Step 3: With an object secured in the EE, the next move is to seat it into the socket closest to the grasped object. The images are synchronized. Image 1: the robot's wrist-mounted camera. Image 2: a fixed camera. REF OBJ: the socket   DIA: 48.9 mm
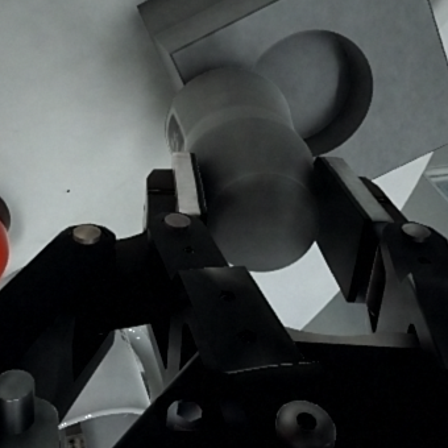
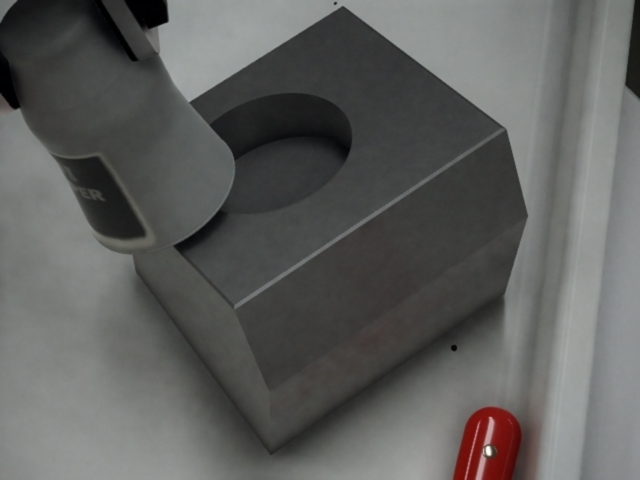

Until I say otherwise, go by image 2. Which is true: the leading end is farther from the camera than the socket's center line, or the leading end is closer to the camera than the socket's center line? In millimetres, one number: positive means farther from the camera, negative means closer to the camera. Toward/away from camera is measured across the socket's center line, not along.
-4.1

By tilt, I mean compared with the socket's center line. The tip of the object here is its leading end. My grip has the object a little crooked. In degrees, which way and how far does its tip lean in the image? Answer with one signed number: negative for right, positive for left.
-8°
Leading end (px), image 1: [227, 128]
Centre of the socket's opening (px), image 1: [308, 96]
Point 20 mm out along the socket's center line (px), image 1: [331, 113]
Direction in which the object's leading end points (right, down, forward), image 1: [0.05, -0.35, 0.93]
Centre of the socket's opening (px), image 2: [268, 151]
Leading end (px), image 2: [161, 191]
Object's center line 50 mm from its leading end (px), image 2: [78, 68]
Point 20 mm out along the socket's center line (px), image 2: [248, 99]
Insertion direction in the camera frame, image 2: [0.25, 0.68, 0.69]
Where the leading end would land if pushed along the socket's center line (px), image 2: [166, 202]
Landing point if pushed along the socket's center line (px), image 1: [224, 123]

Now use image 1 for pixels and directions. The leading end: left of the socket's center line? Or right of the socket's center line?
Left

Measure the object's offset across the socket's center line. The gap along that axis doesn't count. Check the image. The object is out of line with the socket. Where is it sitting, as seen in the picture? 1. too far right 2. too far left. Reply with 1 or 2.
2
